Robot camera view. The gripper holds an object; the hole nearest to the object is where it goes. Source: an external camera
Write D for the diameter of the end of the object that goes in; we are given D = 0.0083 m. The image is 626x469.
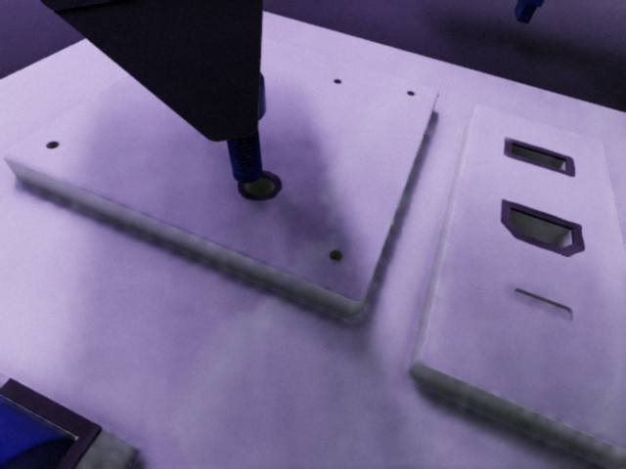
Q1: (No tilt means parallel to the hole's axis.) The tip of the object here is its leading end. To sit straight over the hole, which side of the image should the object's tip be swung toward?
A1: Left
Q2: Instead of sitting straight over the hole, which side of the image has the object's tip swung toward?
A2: Right
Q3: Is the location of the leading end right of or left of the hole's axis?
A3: Left
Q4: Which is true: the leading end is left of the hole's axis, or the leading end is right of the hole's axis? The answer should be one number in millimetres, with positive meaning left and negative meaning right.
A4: 3
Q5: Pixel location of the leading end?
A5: (247, 173)
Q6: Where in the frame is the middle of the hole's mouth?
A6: (259, 184)
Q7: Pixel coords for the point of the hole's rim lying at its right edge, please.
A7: (274, 184)
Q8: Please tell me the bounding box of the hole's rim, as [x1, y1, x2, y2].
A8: [244, 174, 274, 195]
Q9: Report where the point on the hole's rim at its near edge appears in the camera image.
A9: (260, 195)
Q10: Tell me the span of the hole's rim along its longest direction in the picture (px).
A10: 31
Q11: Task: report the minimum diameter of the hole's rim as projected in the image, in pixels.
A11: 21
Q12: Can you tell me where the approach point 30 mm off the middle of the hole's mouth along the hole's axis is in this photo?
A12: (257, 88)
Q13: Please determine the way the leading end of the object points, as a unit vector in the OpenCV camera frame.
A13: [-0.04, 0.60, 0.80]
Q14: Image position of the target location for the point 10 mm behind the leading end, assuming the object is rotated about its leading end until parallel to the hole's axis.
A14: (246, 144)
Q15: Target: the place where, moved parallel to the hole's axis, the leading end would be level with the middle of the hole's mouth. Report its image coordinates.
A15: (248, 184)
